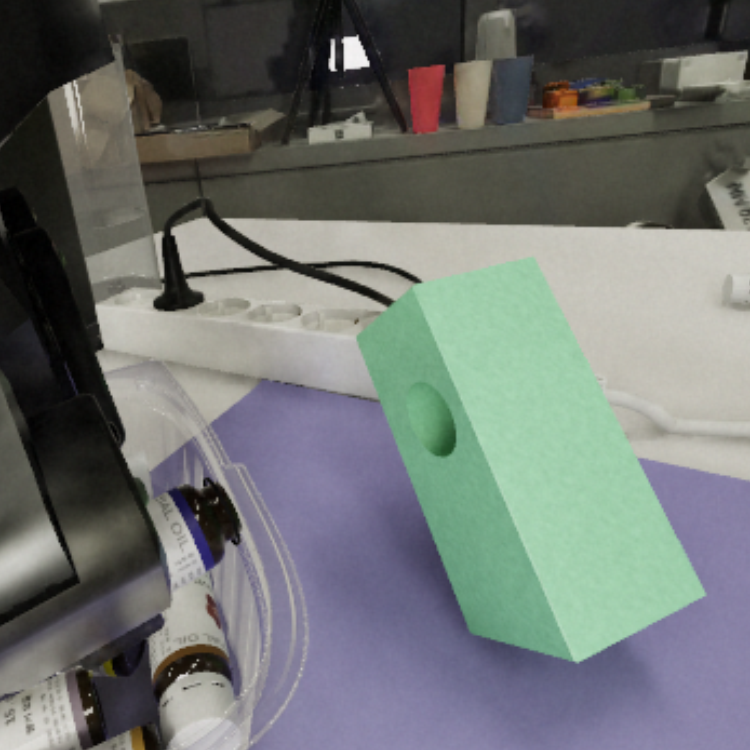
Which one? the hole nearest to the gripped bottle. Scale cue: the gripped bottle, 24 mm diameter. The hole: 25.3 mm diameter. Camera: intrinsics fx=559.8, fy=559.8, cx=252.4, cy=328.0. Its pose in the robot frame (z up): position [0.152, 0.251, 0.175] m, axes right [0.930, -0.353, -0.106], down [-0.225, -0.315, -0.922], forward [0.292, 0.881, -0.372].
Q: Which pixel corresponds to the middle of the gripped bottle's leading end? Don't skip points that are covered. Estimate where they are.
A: (228, 506)

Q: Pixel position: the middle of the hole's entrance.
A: (430, 419)

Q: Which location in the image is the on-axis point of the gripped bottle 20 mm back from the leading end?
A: (165, 543)

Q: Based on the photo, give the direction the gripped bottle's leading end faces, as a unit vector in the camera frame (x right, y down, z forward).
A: [0.86, -0.39, 0.34]

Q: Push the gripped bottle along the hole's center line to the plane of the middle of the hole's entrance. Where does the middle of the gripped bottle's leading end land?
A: (437, 436)

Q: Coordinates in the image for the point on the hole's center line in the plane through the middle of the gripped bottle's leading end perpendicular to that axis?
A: (222, 486)

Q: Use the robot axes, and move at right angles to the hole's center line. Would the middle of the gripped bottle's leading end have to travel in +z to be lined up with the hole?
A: yes

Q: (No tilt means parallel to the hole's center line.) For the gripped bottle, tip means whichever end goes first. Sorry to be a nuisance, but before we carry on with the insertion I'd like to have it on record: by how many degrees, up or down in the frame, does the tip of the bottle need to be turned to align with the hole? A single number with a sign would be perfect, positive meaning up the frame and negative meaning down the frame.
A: -11°

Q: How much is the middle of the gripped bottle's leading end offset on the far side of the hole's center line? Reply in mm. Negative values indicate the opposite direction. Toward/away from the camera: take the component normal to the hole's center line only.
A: -1

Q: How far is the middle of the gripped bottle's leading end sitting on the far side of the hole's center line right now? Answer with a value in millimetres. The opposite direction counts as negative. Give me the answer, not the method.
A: -1

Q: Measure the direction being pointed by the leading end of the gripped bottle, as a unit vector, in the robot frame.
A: [0.98, 0.12, 0.14]

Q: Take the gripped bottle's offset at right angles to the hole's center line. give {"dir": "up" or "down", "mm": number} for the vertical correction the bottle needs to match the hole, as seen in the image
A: {"dir": "up", "mm": 6}

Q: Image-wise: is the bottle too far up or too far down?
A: Too far down

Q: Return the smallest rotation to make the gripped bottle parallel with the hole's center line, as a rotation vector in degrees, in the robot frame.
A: [0, 8, -7]

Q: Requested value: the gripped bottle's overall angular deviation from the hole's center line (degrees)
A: 11°
